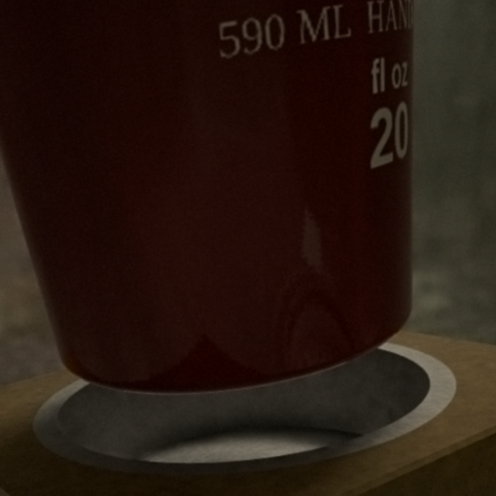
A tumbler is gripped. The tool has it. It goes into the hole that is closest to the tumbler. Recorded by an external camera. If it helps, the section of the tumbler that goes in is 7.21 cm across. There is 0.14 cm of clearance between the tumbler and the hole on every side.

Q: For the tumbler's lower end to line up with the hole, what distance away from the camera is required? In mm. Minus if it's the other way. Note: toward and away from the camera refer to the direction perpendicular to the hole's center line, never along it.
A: 0
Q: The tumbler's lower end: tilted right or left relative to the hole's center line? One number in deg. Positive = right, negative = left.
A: 1.7
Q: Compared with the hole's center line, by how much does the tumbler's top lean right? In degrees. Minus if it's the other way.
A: -1.7
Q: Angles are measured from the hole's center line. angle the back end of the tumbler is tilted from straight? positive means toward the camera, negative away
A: +4.3°
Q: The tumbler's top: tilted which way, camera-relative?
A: Toward the camera.
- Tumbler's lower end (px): [232, 329]
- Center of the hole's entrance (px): [238, 389]
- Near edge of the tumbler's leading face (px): [240, 393]
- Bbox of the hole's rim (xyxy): [58, 340, 429, 462]
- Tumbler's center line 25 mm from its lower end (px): [214, 205]
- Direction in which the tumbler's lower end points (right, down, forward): [0.16, 0.93, 0.33]
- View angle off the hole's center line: 72.4°
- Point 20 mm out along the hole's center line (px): [228, 293]
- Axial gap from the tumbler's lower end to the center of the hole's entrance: 13 mm
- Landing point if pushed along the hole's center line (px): [239, 389]
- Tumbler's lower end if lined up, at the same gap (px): [232, 328]
